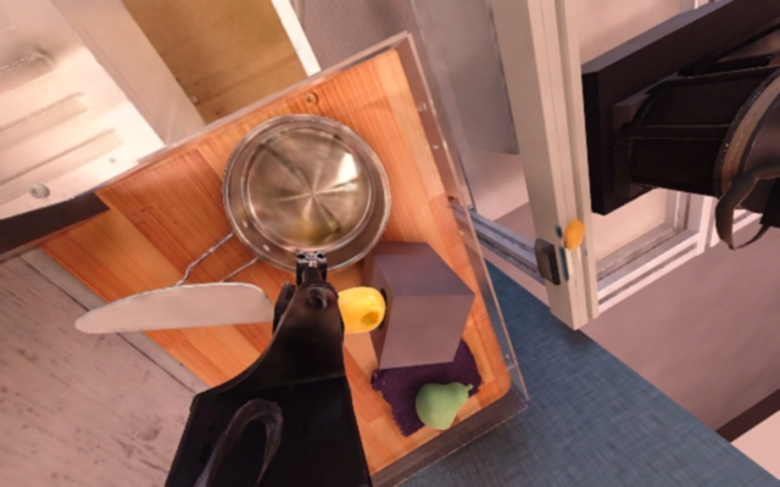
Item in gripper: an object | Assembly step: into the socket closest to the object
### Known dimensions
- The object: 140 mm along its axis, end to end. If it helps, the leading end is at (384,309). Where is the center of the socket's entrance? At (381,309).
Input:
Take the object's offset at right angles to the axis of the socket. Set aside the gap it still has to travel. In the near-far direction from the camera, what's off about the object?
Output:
It's too near the camera.
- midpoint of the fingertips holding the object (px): (305,305)
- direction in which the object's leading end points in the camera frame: [0.96, 0.05, 0.28]
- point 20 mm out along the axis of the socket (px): (349,310)
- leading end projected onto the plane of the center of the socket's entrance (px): (386,309)
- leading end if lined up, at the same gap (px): (379,309)
